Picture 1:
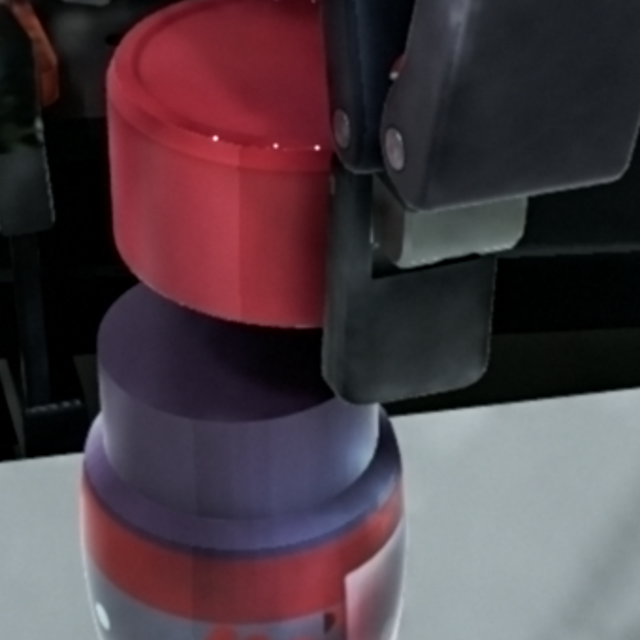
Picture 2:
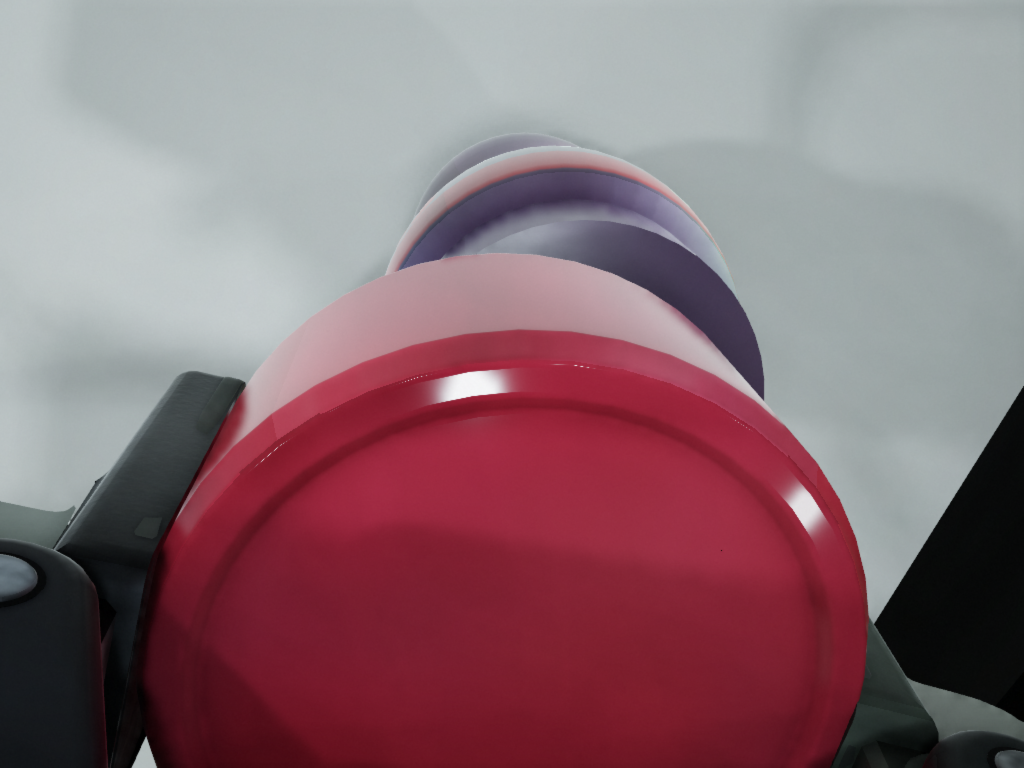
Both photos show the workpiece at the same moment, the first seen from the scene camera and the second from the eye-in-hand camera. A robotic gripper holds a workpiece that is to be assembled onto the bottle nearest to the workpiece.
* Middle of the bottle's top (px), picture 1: x=236, y=335
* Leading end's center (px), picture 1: x=294, y=230
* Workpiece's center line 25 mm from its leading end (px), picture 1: x=295, y=74
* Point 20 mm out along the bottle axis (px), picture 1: x=232, y=224
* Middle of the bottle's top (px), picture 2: x=579, y=405
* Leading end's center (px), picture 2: x=490, y=521
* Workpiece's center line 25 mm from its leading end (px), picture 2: x=508, y=678
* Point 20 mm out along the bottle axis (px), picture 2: x=599, y=470
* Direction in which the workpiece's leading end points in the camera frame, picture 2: [-0.07, -0.33, 0.94]
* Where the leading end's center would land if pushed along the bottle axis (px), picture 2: x=487, y=438
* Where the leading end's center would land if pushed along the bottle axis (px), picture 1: x=297, y=360

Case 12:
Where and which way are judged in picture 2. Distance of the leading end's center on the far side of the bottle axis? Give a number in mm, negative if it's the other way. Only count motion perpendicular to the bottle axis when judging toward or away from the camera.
2.0

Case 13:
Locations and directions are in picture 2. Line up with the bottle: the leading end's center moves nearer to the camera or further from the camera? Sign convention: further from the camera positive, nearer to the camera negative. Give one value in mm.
-2.0

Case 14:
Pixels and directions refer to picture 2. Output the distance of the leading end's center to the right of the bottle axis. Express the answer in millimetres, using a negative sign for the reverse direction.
-10.8

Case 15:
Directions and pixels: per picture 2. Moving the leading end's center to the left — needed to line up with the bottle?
No

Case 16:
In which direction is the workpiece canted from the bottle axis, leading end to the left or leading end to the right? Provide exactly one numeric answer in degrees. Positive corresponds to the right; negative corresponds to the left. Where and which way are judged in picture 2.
-1

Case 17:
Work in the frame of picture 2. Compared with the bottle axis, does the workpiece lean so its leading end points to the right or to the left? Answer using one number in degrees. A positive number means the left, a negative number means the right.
1

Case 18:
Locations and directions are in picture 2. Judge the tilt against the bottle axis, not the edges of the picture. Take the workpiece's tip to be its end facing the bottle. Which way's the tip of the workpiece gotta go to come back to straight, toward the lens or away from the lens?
Away

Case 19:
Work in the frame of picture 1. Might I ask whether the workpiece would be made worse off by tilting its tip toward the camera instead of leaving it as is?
Yes

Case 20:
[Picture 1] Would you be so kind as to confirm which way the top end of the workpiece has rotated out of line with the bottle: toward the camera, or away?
Away

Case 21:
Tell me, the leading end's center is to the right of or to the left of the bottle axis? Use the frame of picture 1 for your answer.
Right

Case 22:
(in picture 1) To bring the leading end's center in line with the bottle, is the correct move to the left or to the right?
Left
